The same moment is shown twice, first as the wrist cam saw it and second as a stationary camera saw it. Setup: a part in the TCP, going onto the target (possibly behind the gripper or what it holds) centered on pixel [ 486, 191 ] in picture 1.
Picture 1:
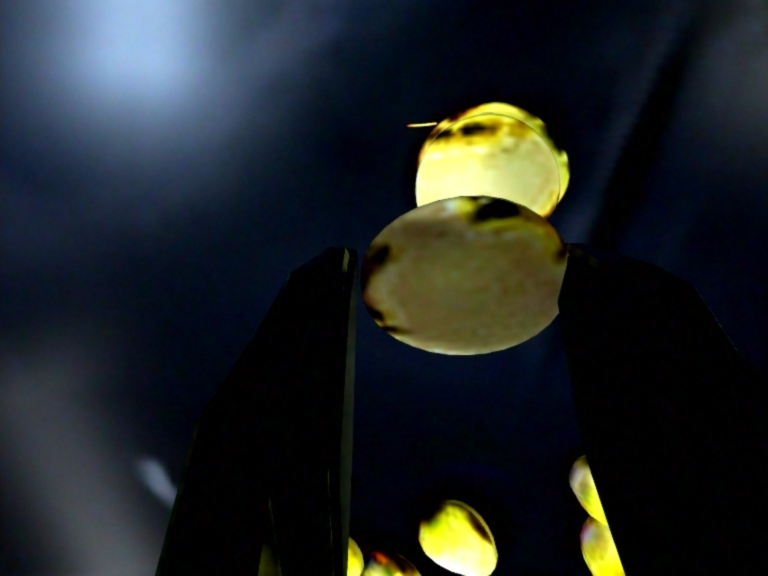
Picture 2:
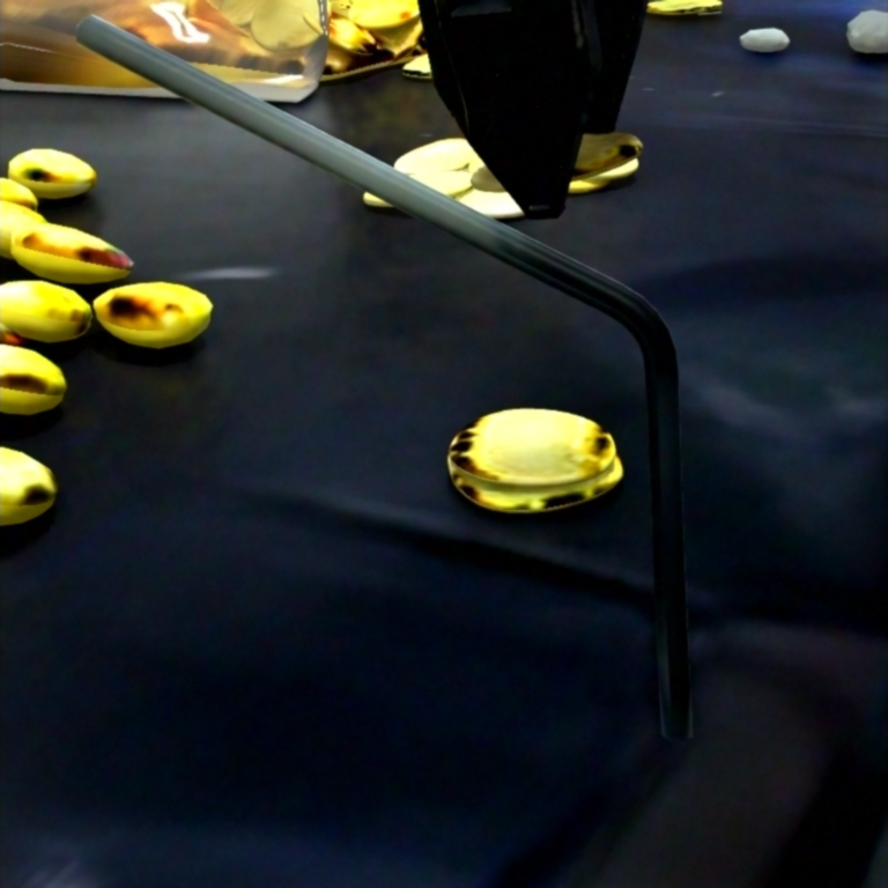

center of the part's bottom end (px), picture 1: [466, 276]
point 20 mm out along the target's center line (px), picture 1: [490, 224]
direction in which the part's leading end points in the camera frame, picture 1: [0.09, -0.65, 0.75]
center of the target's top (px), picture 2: [526, 440]
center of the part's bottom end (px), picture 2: [557, 171]
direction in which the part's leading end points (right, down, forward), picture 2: [0.22, 0.91, 0.34]
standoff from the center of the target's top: 53.0 mm
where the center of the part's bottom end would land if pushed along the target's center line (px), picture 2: [558, 431]
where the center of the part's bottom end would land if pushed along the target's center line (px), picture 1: [462, 170]

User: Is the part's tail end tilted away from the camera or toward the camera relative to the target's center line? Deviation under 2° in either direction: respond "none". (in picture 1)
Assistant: away

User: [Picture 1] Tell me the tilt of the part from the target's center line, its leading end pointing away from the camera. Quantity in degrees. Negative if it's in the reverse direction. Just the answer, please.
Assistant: -11.8

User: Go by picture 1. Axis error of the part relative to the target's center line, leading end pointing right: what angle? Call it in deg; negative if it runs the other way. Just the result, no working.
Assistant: 1.6

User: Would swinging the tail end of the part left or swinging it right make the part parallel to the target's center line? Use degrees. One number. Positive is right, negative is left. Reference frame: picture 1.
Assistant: 1.6

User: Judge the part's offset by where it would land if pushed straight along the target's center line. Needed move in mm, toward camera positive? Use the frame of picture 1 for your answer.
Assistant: -5.7 mm

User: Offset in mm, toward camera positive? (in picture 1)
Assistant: 5.7 mm

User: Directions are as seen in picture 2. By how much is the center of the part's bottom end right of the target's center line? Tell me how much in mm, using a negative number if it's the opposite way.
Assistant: 6.4

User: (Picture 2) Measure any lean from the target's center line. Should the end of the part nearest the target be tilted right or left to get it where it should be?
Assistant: left

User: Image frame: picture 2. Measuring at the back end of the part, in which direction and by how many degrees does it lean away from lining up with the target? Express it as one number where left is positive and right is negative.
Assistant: +11.4°
